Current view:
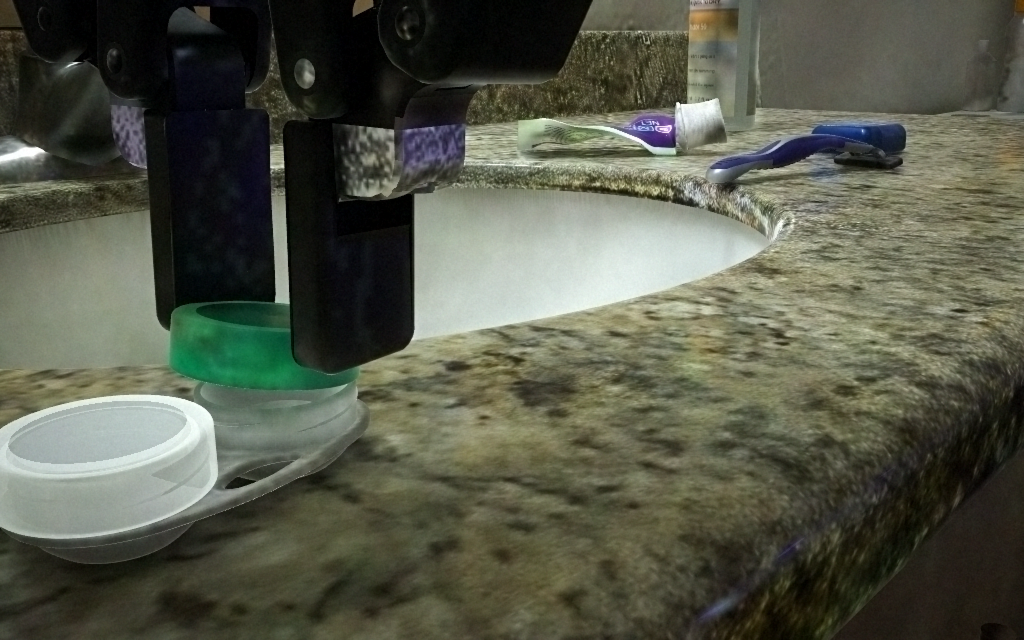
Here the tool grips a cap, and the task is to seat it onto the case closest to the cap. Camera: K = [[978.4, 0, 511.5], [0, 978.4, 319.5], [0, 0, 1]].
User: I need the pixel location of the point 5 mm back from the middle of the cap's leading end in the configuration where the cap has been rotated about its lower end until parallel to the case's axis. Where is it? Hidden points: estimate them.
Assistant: (263, 340)
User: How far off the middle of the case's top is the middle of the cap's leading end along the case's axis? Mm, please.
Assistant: 3.3 mm
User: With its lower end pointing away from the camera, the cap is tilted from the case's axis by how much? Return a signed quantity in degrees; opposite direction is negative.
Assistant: -5
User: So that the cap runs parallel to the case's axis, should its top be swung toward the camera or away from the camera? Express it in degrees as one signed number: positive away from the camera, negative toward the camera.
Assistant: -5
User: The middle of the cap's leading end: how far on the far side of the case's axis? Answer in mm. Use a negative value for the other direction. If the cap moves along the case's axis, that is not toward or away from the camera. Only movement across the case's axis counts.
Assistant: -2.0
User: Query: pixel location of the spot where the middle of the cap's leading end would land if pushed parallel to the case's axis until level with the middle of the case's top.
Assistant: (267, 387)
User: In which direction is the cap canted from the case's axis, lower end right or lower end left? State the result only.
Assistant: Left
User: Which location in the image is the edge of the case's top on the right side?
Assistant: (356, 375)
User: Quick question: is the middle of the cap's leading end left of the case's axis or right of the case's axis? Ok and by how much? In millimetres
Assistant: Left, 1.4 mm
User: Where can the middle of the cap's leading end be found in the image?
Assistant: (266, 368)
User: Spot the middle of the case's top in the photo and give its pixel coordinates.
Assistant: (275, 382)
